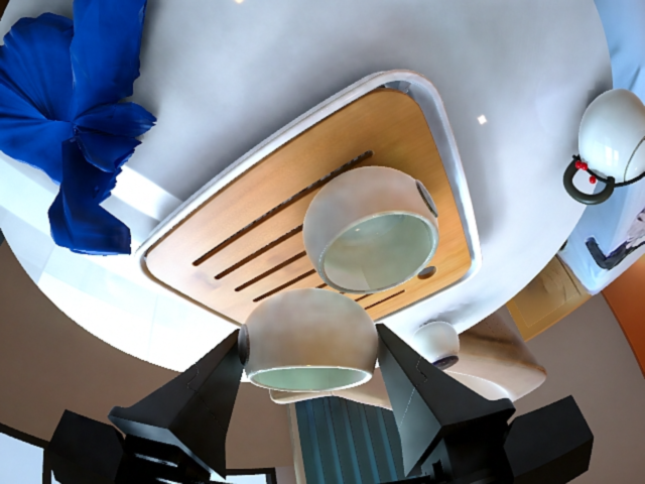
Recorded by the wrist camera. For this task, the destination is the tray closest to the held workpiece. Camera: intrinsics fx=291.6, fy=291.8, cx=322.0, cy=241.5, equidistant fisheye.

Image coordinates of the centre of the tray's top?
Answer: [331, 272]
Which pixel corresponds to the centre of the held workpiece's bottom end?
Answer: [308, 305]
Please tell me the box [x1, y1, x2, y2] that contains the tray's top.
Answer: [134, 73, 474, 350]
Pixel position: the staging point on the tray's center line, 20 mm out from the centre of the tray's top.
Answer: [336, 296]
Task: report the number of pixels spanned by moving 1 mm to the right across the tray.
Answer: 1.5
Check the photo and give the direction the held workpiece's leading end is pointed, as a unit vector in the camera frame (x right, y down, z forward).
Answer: [-0.04, -0.77, 0.63]
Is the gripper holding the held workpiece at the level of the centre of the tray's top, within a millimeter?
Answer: no
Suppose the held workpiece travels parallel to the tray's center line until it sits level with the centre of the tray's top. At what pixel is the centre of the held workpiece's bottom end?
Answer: [299, 247]
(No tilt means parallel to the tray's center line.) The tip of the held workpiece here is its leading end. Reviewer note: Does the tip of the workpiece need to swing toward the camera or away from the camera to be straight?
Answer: The tip needs to swing 3.0° away from the camera.
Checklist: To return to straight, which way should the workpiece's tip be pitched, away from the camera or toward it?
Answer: The tip should be pitched 3.0° away from the camera.
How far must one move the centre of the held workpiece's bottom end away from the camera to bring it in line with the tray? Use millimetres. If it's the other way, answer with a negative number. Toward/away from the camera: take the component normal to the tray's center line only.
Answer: 30.5
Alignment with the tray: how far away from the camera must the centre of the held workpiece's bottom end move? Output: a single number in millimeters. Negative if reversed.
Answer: 30.5
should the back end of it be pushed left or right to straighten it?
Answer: right
